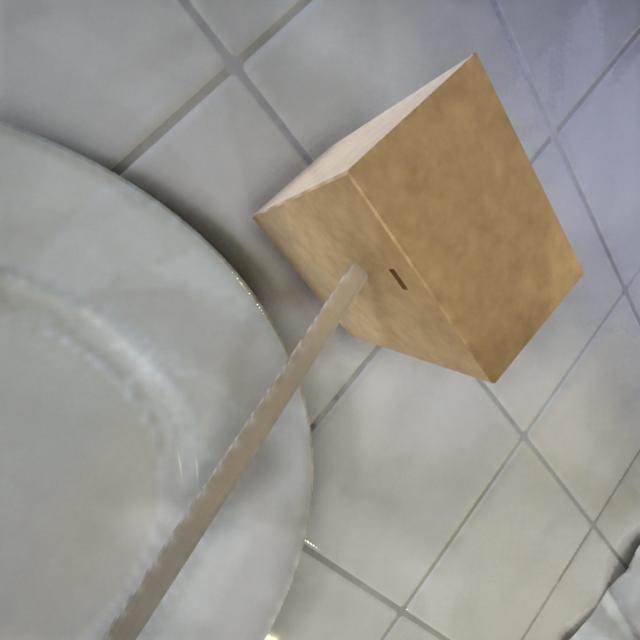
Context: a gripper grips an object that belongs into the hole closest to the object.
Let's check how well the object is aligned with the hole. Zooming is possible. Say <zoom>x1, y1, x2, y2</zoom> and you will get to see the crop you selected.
<zoom>260, 180, 460, 380</zoom>
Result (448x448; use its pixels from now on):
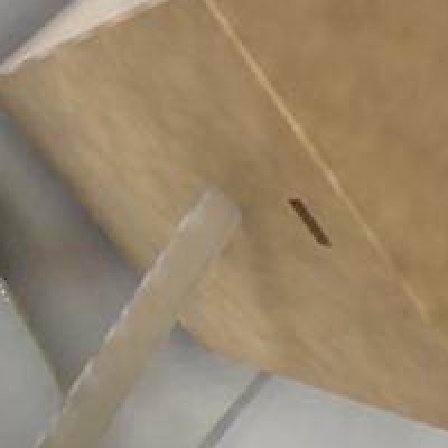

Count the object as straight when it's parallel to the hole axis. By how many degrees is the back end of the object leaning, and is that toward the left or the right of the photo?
10°, toward the right.

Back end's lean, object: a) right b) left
a

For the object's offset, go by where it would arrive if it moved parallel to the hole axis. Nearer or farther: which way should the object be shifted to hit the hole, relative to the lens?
Nearer

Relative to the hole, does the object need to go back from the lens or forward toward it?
Forward toward the lens, 3.4 mm.

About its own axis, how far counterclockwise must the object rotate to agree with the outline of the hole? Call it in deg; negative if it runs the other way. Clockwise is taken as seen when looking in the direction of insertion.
-1

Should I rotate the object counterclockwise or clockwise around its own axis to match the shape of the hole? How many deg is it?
Clockwise, 1°

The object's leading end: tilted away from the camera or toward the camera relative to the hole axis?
Away

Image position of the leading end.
(225, 199)

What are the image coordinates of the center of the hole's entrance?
(310, 223)

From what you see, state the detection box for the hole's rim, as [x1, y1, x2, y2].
[286, 199, 333, 247]

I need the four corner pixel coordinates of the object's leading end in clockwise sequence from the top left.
(205, 183), (212, 181), (245, 215), (238, 216)

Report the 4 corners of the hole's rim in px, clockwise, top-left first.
(286, 199), (299, 199), (333, 247), (320, 246)

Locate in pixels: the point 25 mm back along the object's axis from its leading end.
(96, 394)

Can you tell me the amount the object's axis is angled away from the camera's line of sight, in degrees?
63°

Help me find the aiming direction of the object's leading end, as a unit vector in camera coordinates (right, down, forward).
[0.53, -0.79, 0.31]

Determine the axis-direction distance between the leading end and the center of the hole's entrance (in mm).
3.2 mm

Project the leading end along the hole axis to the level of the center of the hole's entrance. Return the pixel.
(245, 179)
